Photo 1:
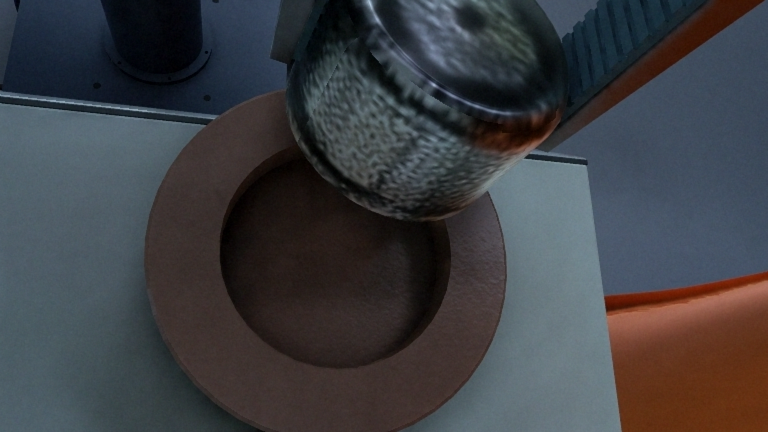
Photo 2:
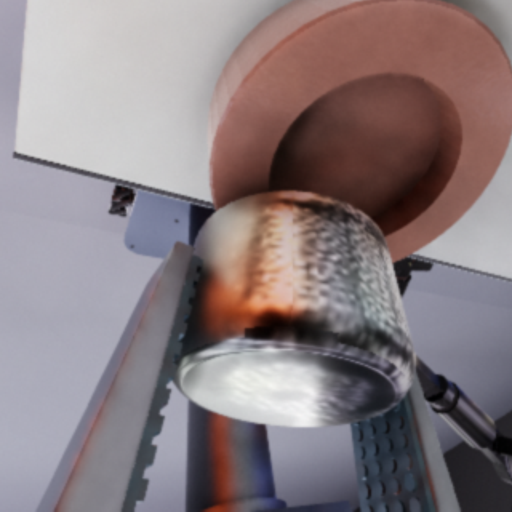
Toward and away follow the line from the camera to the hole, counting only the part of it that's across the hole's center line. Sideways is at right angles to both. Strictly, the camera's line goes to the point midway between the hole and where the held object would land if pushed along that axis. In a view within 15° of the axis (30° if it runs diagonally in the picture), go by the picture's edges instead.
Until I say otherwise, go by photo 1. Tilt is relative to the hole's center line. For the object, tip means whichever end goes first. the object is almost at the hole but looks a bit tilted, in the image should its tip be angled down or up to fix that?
its tip should be angled up.

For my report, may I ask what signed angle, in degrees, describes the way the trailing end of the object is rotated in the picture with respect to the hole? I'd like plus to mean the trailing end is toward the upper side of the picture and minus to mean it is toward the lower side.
+11°

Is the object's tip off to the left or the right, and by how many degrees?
The left, 9°

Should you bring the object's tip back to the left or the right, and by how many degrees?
The right, 9°

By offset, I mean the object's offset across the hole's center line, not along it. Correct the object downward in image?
Yes

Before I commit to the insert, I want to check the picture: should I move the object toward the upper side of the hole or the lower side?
Move it toward the lower side in the picture.

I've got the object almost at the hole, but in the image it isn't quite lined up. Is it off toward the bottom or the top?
top

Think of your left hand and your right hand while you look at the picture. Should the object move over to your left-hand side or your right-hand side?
It should move over to the left-hand side.
